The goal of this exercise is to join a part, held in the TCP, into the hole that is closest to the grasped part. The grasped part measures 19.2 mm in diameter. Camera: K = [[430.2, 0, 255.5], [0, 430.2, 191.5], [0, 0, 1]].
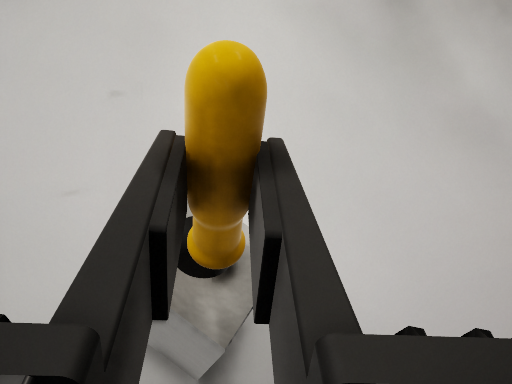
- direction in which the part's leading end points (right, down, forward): [-0.11, 0.59, 0.80]
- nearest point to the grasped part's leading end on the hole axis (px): (203, 242)
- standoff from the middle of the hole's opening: 0.2 cm
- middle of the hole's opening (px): (202, 245)
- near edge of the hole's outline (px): (188, 275)
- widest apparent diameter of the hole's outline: 69 px
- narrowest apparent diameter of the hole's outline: 62 px
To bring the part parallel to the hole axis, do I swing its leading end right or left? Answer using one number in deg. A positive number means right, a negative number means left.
-10.8
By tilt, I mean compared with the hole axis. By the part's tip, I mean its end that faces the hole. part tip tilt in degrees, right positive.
10.8
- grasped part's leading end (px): (216, 244)
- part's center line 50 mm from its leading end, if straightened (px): (259, 154)
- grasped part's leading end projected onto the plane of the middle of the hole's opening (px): (214, 247)
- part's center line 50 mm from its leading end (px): (222, 142)
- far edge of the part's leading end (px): (226, 222)
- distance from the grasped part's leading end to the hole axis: 0.4 cm
